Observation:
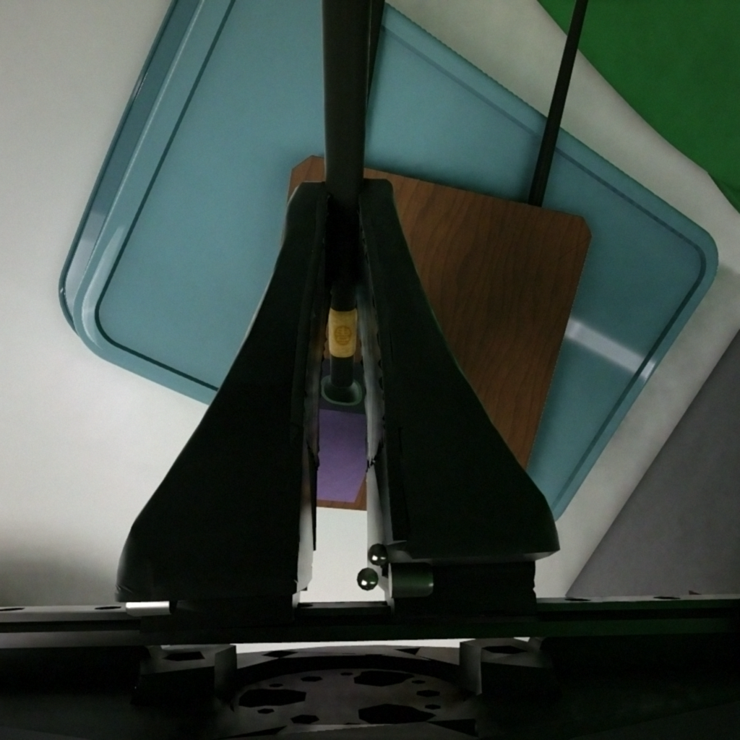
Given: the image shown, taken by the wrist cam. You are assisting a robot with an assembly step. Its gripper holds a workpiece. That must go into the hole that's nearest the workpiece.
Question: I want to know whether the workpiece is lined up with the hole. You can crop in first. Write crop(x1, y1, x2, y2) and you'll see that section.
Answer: crop(270, 310, 400, 440)
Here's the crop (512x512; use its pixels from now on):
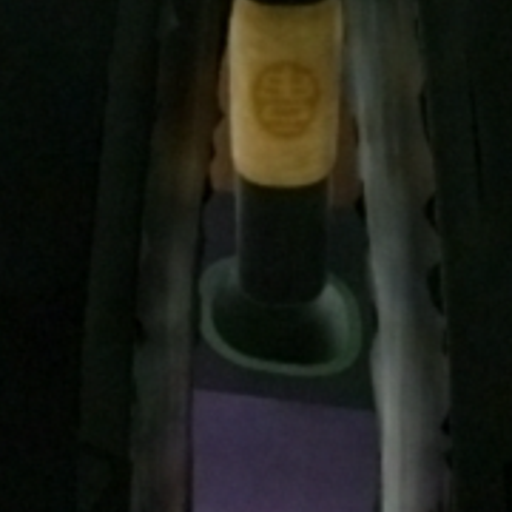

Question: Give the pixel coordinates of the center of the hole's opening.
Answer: [280, 314]

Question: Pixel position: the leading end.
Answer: [282, 273]

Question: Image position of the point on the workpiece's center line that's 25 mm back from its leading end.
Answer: [285, 77]

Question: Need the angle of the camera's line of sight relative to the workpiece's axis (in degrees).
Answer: 31°

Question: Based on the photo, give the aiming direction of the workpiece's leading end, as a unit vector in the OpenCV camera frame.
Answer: [-0.05, 0.52, 0.85]

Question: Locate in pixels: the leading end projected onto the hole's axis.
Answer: [287, 288]

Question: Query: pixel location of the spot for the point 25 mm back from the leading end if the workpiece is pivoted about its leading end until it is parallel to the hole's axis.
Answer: [361, 5]

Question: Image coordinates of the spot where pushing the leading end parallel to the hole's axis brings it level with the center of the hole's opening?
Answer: [275, 299]

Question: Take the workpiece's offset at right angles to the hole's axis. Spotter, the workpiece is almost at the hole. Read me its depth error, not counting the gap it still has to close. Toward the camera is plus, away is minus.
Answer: -1.5 mm

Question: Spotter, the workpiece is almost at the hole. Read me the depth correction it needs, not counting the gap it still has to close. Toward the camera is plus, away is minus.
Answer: +1.5 mm

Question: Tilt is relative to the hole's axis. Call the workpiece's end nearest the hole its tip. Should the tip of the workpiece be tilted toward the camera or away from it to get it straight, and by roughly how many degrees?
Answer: Toward the camera, 19°

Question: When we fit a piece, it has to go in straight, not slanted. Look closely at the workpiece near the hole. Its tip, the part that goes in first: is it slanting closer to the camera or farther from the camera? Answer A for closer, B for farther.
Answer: B

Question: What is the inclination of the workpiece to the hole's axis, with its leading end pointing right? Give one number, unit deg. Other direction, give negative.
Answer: 8

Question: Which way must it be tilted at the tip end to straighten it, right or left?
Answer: left
